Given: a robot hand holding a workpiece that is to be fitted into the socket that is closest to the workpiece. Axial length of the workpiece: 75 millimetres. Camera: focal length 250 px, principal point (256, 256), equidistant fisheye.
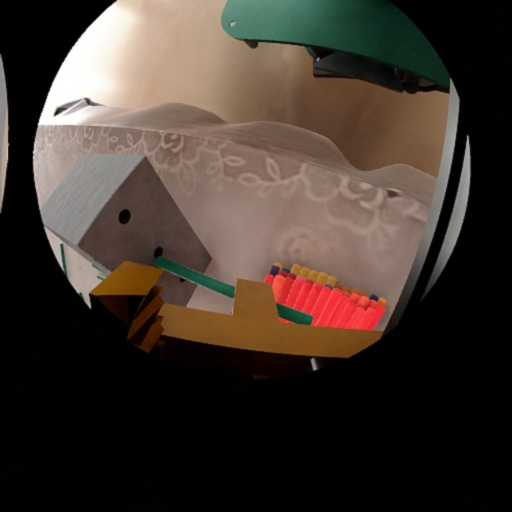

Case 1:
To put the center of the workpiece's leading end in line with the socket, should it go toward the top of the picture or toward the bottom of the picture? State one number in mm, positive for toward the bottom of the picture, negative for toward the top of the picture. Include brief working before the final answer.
Leading end at (158, 260), socket at (158, 252)
Gap along the axis ≈ 2.4 mm
Pushed straight in, it lands at (154, 259)
Its miss has a component of 7.5 px toward the bottom of the picture
Scale that way ≈ 2.06 px/mm
Offset = 7.5 / 2.06 = 3.6 mm
Answer: -3.6
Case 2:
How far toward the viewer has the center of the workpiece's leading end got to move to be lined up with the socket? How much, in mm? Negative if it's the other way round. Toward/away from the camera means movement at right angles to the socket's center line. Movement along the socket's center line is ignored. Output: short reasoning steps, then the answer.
Leading end at (158, 260), socket at (158, 252)
Gap along the axis ≈ 2.4 mm
Pushed straight in, it lands at (154, 259)
Its miss has a component of 1.1 px toward the viewer
Scale that way ≈ 1.34 px/mm
Offset = 1.1 / 1.34 = 0.8 mm
Answer: -0.8
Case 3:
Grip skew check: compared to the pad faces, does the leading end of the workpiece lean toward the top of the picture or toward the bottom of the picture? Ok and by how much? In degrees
0°
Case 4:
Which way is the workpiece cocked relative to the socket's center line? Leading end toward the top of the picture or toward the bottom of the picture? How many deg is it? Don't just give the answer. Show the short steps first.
Leading end at (158, 260)
50 mm back along its center line: (251, 299)
If it were straight, that would be at (250, 298)
The difference has a component of 0.9 px toward the bottom of the picture
At about 2.55 px/mm, that's 0.9 / 2.55 = 0.4 mm
Its tail end leans asin(0.4 / 50) = 0° that way
Answer: 0°
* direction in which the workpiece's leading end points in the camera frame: [-0.90, -0.30, 0.32]
